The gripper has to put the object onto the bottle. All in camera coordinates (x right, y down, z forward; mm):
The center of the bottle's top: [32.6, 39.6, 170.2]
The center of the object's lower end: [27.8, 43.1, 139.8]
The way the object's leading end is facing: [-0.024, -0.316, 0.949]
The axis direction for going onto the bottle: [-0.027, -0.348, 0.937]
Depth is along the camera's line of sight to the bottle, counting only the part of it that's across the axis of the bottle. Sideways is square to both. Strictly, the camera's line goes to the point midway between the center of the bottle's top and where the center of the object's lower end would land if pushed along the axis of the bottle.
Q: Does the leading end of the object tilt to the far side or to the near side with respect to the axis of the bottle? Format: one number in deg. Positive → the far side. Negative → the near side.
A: 2
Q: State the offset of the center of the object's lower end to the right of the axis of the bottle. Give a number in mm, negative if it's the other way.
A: -2.8
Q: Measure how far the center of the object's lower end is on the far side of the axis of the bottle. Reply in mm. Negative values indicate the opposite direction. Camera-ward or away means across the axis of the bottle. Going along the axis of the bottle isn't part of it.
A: -8.7
